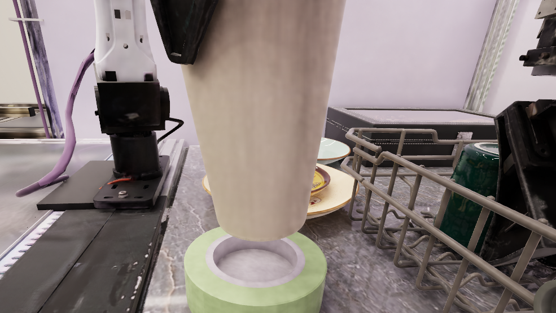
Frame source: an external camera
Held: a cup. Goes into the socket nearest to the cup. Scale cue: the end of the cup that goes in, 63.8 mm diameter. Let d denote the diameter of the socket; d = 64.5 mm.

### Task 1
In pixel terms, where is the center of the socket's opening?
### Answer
[255, 254]
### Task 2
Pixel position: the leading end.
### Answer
[261, 217]
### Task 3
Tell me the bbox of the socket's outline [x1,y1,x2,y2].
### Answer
[212, 233, 297, 281]
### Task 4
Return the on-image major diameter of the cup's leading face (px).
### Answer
87
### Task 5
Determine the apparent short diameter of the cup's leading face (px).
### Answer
45
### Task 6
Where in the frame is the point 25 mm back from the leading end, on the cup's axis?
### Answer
[260, 185]
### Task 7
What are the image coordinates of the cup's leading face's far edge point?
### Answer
[261, 198]
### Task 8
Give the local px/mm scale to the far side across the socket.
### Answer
0.7
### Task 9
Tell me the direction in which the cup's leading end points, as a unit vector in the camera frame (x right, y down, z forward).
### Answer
[0.05, 0.88, 0.48]
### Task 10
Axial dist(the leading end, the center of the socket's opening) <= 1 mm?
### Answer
No
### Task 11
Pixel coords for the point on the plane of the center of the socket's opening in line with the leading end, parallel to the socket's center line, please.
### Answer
[259, 260]
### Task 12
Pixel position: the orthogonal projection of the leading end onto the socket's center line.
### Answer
[256, 212]
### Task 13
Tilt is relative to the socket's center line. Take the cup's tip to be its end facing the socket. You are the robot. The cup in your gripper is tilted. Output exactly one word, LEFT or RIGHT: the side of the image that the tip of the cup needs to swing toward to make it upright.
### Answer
LEFT
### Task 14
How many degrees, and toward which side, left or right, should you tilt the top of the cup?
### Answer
4 degrees, right
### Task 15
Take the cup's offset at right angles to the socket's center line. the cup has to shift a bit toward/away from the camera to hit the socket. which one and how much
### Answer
away, 7.7 mm
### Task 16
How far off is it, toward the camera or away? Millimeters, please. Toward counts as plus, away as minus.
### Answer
+7.7 mm
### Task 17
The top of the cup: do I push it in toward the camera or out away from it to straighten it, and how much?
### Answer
Out away from the camera, 4 degrees
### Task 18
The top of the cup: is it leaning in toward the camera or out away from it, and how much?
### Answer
In toward the camera, 4 degrees
